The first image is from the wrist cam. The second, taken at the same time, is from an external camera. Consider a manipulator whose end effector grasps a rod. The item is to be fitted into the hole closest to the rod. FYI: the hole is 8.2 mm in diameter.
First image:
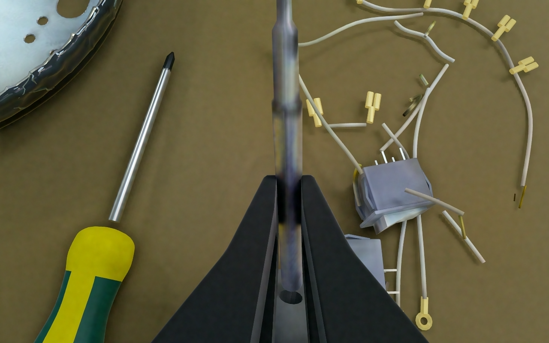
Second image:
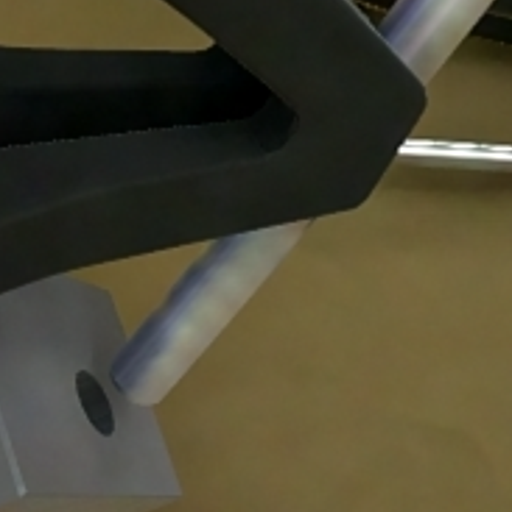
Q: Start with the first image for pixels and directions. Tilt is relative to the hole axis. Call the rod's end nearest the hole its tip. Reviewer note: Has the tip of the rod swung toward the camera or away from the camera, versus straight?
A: The tip has swung 23° away from the camera.
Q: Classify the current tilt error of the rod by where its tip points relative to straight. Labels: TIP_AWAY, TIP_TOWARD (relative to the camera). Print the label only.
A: TIP_AWAY
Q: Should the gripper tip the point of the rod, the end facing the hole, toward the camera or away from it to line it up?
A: Toward the camera
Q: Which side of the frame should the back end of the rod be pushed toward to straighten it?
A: Right
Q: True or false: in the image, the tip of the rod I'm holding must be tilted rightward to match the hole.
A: False
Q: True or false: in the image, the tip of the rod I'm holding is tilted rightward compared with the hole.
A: True
